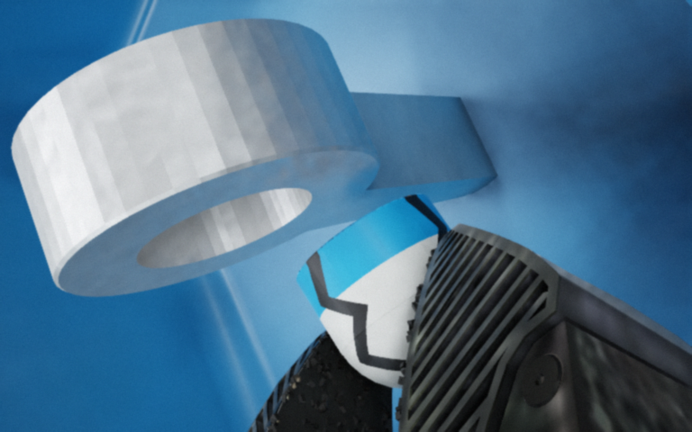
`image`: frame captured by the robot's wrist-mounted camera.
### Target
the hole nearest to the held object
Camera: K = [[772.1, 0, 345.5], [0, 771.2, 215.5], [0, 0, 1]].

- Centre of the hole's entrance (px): (226, 229)
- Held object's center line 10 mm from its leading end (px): (394, 287)
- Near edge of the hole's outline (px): (209, 208)
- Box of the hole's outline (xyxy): [136, 187, 311, 267]
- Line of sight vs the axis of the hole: 75 deg
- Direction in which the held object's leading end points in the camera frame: [-0.53, -0.80, 0.27]
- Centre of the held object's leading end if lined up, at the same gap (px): (249, 288)
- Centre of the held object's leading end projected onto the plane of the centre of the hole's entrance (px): (337, 181)
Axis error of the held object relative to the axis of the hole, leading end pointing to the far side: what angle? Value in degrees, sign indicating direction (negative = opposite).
4
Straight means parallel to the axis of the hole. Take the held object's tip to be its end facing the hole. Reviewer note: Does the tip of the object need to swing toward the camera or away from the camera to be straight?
The tip needs to swing 4° toward the camera.
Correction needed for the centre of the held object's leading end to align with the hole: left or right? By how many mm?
Left, 21 mm
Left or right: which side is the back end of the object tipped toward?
Right
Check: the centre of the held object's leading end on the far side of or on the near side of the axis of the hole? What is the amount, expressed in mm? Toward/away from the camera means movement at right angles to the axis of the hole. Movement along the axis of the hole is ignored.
Near side, 2 mm
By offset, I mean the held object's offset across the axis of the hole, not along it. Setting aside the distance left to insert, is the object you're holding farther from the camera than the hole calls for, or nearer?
Nearer
